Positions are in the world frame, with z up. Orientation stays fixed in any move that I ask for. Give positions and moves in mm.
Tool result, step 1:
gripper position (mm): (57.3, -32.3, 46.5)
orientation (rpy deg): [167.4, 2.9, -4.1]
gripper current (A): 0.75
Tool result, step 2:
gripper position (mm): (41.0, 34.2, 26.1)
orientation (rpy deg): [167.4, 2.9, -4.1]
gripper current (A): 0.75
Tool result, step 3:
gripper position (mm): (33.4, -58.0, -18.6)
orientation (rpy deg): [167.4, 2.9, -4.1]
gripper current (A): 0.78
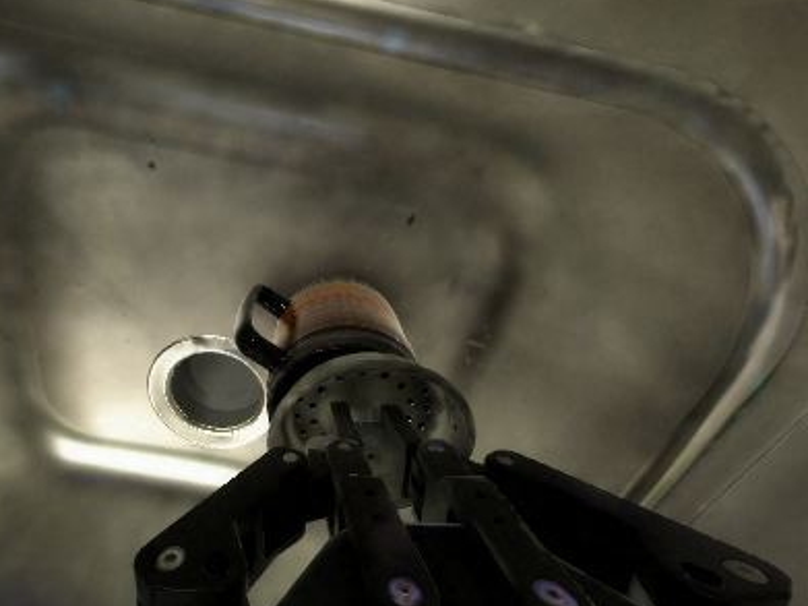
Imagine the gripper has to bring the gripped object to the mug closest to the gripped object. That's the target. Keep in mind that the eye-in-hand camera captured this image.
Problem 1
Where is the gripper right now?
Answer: (33.4, -58.0, -18.6)
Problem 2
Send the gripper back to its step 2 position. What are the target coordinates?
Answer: (41.0, 34.2, 26.1)
